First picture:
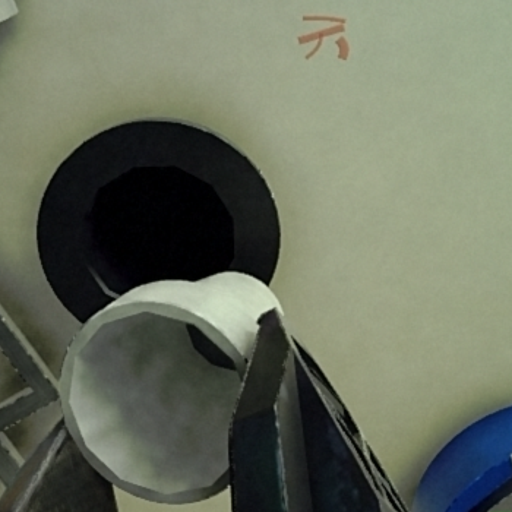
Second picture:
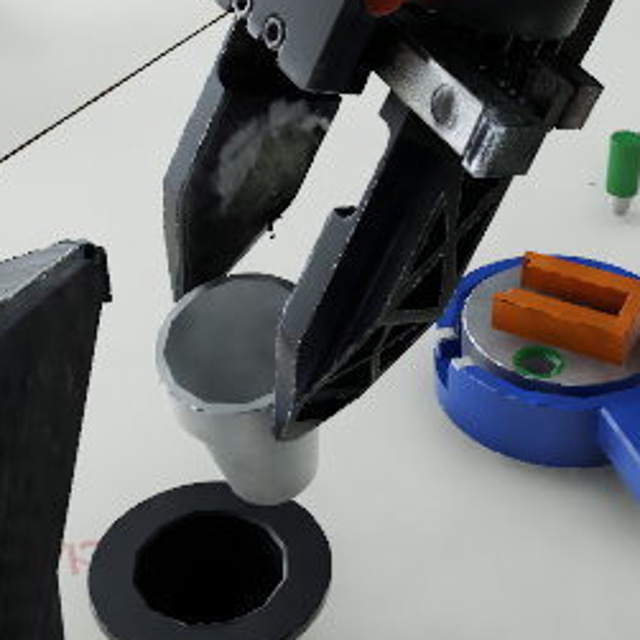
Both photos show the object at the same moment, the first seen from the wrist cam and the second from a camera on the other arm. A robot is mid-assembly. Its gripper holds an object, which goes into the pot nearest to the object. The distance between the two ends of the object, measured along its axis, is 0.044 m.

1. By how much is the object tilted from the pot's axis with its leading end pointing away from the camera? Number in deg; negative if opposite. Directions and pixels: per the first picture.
6
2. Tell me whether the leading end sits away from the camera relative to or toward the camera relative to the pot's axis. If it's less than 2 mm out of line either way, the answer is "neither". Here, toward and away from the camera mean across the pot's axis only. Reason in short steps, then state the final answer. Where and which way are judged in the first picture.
The first picture: leading end at (234, 322), pot at (157, 240)
The second picture: leading end at (272, 462), pot at (210, 564)
Let g be the gap along the axis, d the offset away from the first picture's camera, and s the offset to the right in the first picture
s ≈ 16.0 mm
In the first picture it looks 13.2 mm out along the axis: 0.33 g + 0.94 d - 0.12 s = 13.2
In the second picture it looks 19.2 mm out along the axis: 0.71 g - 0.12 d + 0.7 s = 19.2
Solving: g = 13.2 mm, d = 11.5 mm
So: Away
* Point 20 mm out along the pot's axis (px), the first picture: (151, 276)
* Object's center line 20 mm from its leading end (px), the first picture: (203, 354)
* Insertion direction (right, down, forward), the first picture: [0.07, -0.35, 0.93]
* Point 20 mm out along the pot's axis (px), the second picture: (206, 490)
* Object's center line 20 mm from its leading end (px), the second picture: (258, 410)
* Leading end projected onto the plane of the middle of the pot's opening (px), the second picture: (273, 509)
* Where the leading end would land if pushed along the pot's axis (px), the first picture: (232, 296)
